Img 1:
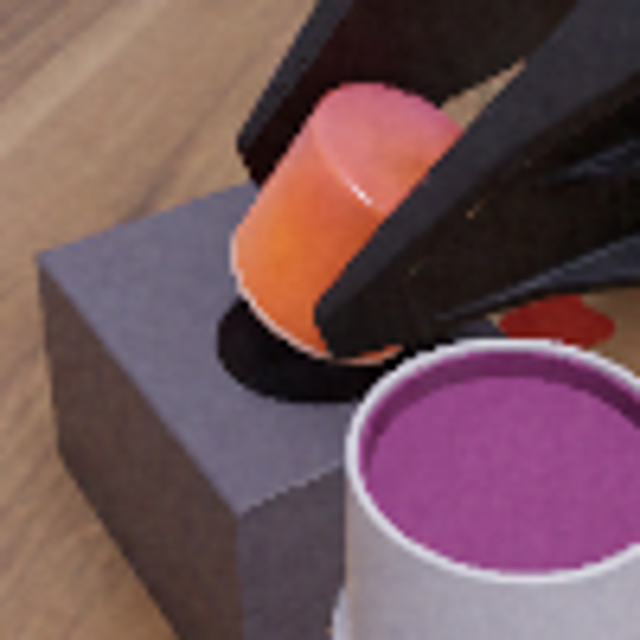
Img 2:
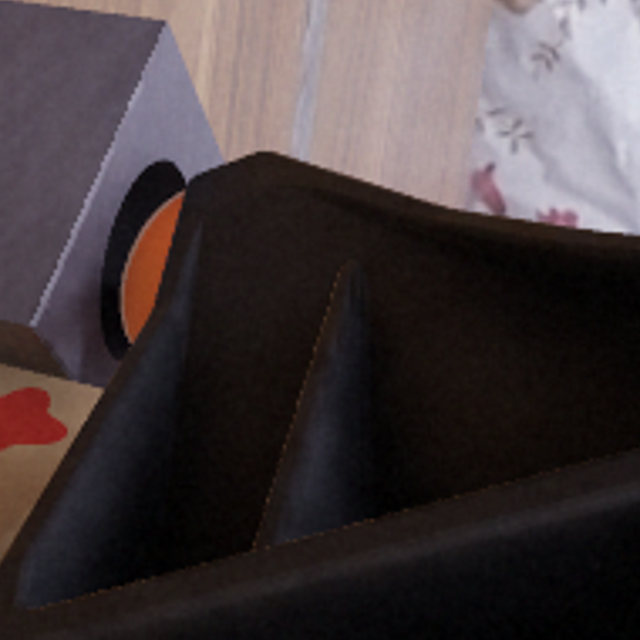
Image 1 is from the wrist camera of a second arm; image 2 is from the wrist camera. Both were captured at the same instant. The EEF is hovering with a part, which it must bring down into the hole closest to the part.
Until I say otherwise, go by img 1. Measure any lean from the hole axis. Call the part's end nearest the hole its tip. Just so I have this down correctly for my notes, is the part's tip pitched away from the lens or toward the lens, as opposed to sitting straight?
Away
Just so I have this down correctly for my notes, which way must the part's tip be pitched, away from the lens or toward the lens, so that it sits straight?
Toward
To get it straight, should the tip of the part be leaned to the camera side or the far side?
Lean it 10° to the camera side.
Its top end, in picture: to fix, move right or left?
left
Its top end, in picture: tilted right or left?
right
